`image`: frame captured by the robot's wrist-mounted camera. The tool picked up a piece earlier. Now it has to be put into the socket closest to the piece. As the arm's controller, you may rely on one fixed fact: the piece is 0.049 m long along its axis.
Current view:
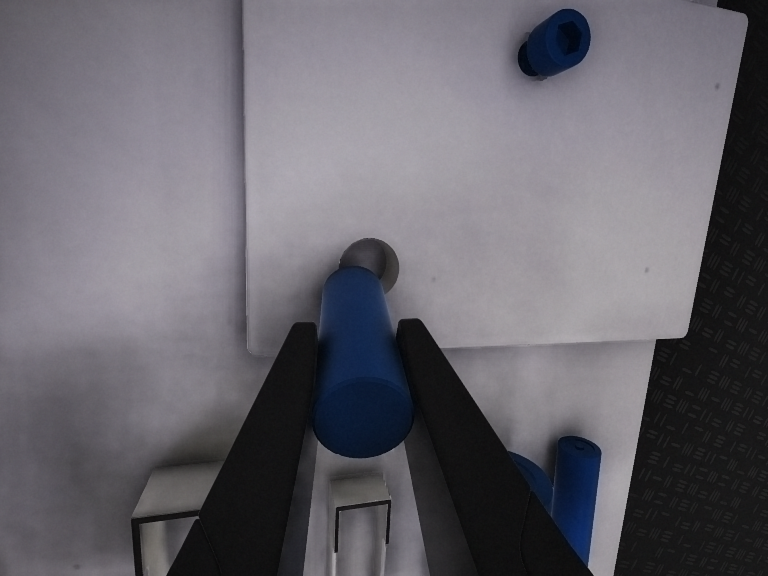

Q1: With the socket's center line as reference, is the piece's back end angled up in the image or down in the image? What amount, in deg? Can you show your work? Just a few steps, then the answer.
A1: Leading end at (353, 293)
30 mm back along its center line: (358, 354)
If it were straight, that would be at (380, 324)
The difference has a component of 30.0 px down in the image
At about 4.88 px/mm, that's 30.0 / 4.88 = 6.1 mm
Its back end leans asin(6.1 / 30) = 12° that way, so its leading end points up in the image
Final answer: 12° down

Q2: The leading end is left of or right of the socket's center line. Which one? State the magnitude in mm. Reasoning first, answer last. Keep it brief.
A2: Leading end at (353, 293), socket at (369, 269)
Gap along the axis ≈ 3.5 mm
Pushed straight in, it lands at (350, 290)
Its miss has a component of 19.1 px left
Scale that way ≈ 3.59 px/mm
Offset = 19.1 / 3.59 = 5.3 mm
Final answer: 5.3 mm left

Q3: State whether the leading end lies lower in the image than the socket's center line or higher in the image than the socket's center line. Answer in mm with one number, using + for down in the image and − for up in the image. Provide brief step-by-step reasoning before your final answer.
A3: Leading end at (353, 293), socket at (369, 269)
Gap along the axis ≈ 3.5 mm
Pushed straight in, it lands at (350, 290)
Its miss has a component of 20.6 px down in the image
Scale that way ≈ 3.6 px/mm
Offset = 20.6 / 3.6 = 5.7 mm
Final answer: 5.7
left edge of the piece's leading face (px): (322, 293)
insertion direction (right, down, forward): [-0.25, -0.19, 0.95]
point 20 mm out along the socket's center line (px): (388, 282)
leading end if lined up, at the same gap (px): (372, 271)
